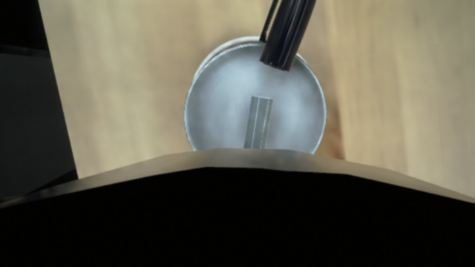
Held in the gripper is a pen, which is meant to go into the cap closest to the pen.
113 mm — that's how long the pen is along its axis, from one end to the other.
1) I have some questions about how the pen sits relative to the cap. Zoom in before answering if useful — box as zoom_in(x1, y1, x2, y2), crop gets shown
zoom_in(190, 50, 300, 160)
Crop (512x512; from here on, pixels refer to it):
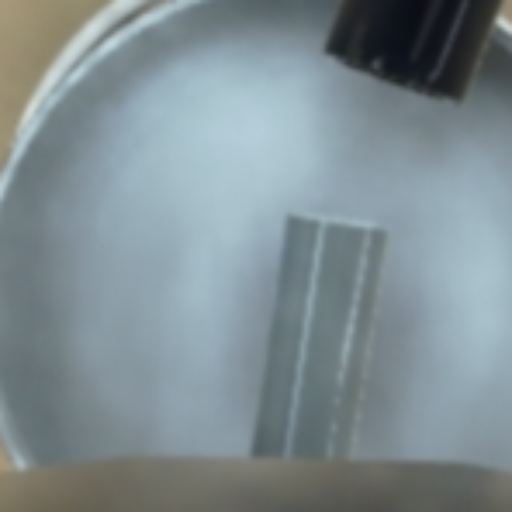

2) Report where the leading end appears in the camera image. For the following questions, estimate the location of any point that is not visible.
(338, 220)

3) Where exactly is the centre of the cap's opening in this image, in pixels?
(392, 80)

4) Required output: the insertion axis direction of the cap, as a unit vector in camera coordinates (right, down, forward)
[0.35, -0.93, -0.16]

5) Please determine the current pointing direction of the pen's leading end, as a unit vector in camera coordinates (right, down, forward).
[0.15, -0.98, -0.16]

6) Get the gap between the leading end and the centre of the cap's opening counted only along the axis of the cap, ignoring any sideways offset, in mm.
13 mm

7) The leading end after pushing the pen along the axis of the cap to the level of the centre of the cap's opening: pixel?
(391, 79)

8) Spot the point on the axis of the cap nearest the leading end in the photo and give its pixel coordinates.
(338, 220)

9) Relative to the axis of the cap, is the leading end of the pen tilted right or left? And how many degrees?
Left, 11.8°

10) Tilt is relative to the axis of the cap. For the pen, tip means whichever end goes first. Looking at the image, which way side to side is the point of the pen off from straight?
Left
